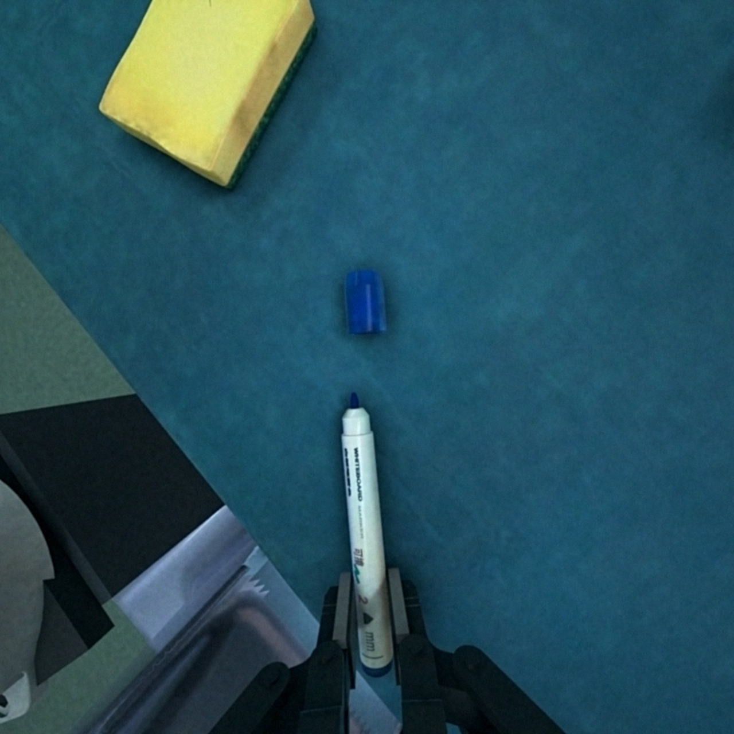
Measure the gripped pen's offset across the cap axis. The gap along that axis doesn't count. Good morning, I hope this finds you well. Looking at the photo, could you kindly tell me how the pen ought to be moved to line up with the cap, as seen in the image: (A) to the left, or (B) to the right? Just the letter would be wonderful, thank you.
B
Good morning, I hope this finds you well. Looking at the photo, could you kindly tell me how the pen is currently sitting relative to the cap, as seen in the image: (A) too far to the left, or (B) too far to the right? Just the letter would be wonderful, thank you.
A
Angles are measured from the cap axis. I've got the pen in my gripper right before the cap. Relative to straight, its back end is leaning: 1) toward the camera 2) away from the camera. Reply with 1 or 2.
1
